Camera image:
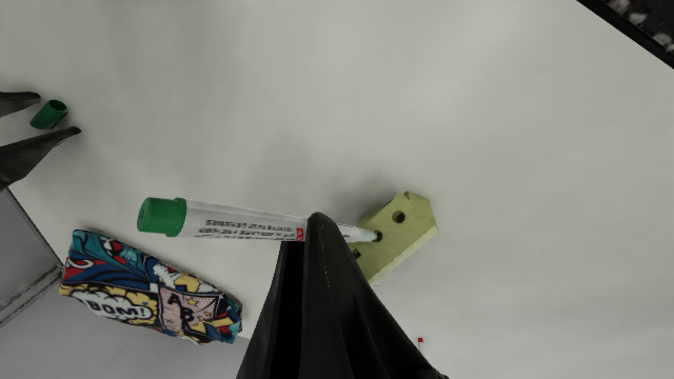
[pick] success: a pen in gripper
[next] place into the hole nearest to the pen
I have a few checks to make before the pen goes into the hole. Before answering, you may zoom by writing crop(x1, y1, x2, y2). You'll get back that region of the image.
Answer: crop(320, 190, 430, 300)
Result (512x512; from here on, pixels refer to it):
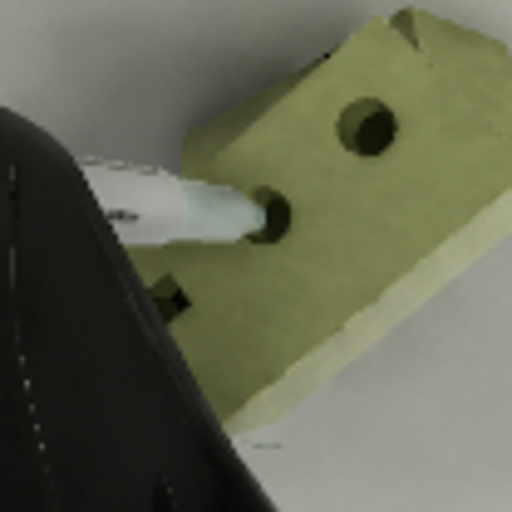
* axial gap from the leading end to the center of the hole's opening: 0.7 mm
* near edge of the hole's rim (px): [291, 223]
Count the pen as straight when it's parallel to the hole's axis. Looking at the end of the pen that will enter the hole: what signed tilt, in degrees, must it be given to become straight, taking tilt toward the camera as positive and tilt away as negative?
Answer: -6°
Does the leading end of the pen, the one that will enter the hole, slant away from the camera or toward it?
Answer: toward
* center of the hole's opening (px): [263, 216]
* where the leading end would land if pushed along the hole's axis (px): [266, 217]
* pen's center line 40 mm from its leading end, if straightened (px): [159, 191]
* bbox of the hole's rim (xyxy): [235, 186, 291, 245]
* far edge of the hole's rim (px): [236, 209]
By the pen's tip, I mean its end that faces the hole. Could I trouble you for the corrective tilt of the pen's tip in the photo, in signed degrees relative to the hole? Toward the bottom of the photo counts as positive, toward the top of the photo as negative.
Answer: +4°
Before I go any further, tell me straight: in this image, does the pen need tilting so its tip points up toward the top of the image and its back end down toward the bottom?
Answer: No
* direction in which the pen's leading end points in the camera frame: [0.59, 0.22, 0.78]
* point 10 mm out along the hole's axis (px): [241, 210]
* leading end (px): [264, 217]
